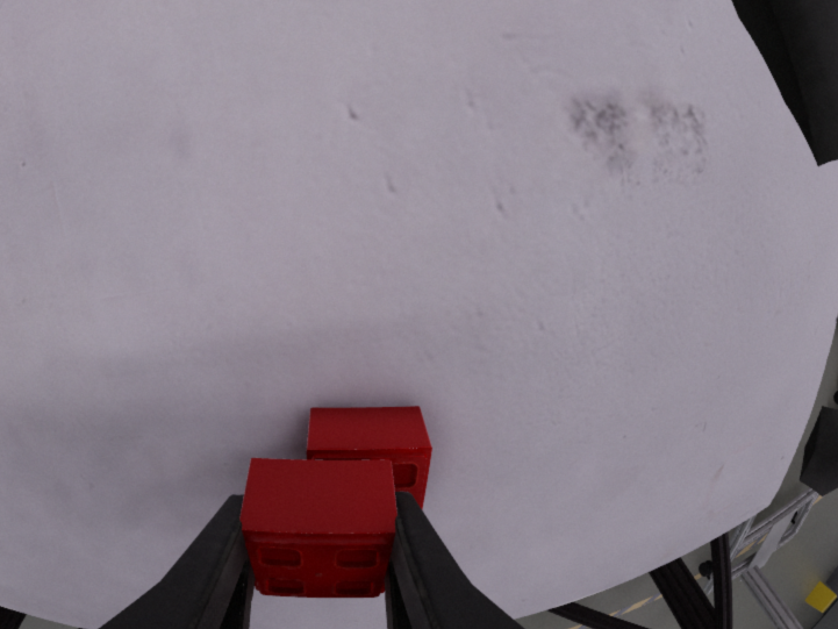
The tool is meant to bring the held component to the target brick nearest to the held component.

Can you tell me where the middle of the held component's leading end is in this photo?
[321, 499]
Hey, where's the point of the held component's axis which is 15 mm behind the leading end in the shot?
[319, 551]
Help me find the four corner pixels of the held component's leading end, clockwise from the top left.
[250, 456], [391, 458], [380, 530], [264, 528]
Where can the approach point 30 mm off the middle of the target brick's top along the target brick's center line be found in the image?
[374, 593]
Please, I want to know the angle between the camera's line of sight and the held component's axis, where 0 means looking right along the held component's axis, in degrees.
55
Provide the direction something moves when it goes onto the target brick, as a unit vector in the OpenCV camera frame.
[0.03, -0.28, 0.96]
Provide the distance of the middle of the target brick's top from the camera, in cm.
12.0 cm
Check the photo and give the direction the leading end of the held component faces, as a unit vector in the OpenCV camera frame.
[0.03, -0.45, 0.89]
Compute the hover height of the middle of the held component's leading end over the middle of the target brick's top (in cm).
0.53
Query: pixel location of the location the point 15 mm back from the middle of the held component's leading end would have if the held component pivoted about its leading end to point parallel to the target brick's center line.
[319, 545]
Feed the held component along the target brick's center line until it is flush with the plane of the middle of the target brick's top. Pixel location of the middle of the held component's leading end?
[321, 484]
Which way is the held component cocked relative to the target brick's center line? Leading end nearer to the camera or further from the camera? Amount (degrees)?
10° nearer
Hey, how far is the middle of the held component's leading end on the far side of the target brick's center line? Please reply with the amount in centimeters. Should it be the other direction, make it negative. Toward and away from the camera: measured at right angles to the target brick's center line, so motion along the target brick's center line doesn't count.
-0.57
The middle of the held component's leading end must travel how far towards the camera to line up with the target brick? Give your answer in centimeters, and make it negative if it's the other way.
-0.57
